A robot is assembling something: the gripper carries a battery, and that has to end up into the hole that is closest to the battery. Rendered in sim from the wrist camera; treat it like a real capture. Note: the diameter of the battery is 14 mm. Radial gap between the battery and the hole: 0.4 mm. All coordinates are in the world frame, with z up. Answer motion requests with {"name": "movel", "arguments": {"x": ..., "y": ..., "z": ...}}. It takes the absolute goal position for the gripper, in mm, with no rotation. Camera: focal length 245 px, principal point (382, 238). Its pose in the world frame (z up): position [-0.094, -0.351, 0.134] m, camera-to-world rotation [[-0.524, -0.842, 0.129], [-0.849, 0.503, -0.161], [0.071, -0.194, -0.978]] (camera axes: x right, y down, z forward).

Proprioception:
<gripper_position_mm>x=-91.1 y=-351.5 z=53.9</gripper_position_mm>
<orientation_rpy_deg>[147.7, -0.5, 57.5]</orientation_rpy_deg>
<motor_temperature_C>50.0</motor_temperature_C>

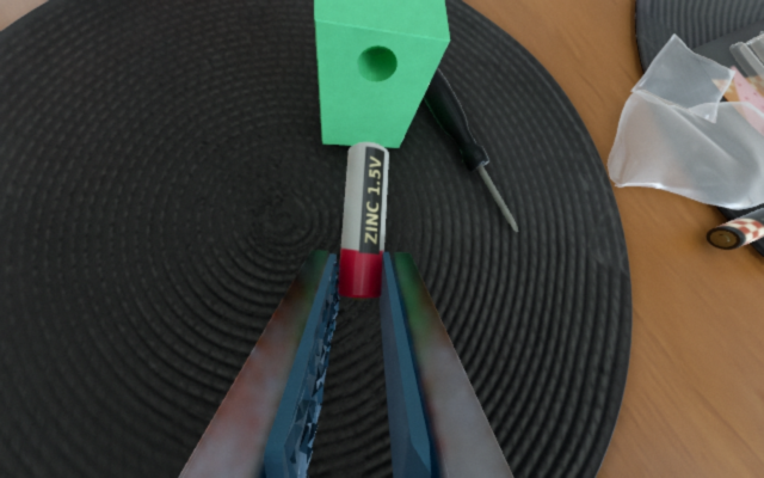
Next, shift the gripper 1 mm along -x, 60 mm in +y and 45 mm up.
{"name": "movel", "arguments": {"x": -92.1, "y": -291.5, "z": 98.9}}

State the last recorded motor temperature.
50.0 C

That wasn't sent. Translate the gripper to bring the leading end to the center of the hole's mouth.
{"name": "movel", "arguments": {"x": -64.1, "y": -371.3, "z": 56.0}}
